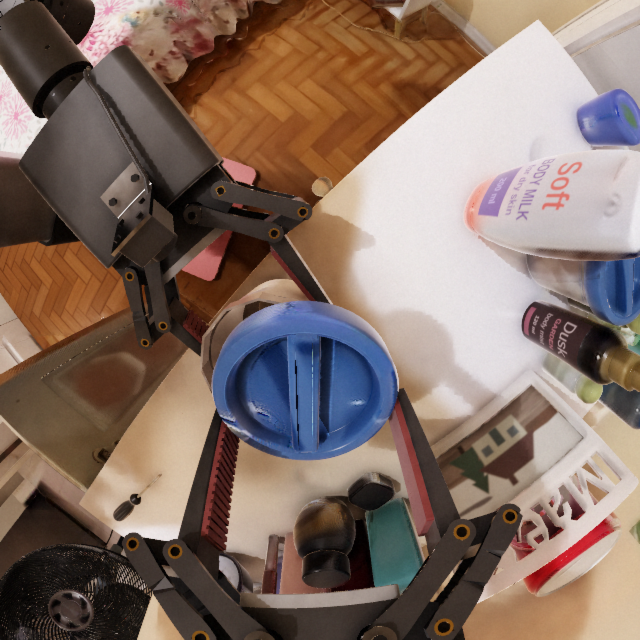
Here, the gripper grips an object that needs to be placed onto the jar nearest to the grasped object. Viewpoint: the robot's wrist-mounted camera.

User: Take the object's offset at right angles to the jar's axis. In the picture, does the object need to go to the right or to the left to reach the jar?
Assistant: It needs to go to the left.
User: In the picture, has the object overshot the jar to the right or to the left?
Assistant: It has overshot to the right.
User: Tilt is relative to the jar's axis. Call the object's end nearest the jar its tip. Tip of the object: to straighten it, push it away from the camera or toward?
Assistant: Away
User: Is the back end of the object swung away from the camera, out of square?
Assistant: Yes
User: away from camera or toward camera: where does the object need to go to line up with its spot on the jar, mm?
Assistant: away from camera, 5.1 mm
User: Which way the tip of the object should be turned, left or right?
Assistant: It should be turned to the right.
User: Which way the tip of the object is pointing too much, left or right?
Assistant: It points too much to the left.
